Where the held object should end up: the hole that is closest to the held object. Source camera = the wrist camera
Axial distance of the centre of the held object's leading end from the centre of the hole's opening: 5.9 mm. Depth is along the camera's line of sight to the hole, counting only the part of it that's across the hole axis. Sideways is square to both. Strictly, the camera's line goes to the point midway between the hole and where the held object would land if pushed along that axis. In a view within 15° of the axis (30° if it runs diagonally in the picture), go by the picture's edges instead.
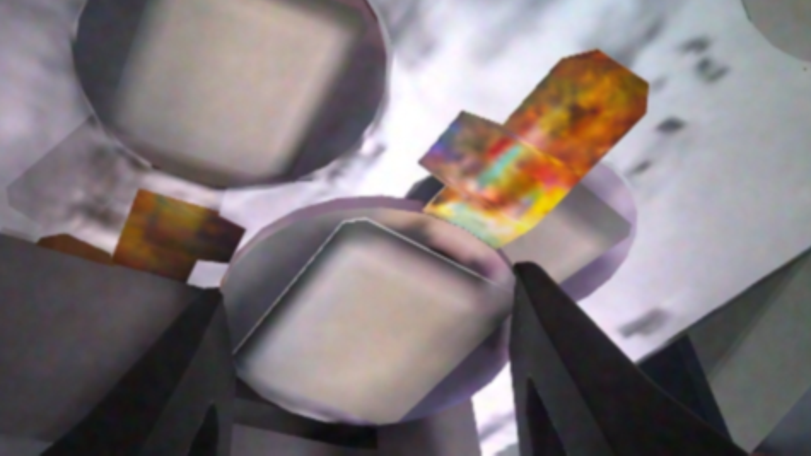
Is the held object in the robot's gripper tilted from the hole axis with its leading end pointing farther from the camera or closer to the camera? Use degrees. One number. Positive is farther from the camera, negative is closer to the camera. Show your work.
If it were straight, the held object would be seen about 40° from end-on
It's seen about 44° from end-on
Its tail end leans 44 - 40 = 4° farther from the camera, so its leading end points closer to the camera
Answer: -4

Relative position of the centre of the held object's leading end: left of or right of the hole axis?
Right

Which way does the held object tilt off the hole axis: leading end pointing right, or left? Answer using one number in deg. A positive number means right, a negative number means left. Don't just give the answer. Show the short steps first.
Leading end at (295, 406)
50 mm back along its center line: (500, 181)
If it were straight, that would be at (471, 171)
The difference has a component of 30.0 px right
At about 8.56 px/mm, that's 30.0 / 8.56 = 3.5 mm
Its tail end leans asin(3.5 / 50) = 4° that way, so its leading end points left
Answer: -4

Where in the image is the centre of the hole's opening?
(265, 416)

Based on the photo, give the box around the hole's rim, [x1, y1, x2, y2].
[138, 377, 377, 448]

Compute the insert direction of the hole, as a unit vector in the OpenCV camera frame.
[-0.47, 0.71, 0.53]

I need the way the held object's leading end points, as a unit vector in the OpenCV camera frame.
[-0.55, 0.68, 0.48]

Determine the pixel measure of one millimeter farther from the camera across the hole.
5.5

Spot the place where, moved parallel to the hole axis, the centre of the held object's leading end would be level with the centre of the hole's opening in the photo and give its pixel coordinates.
(279, 428)
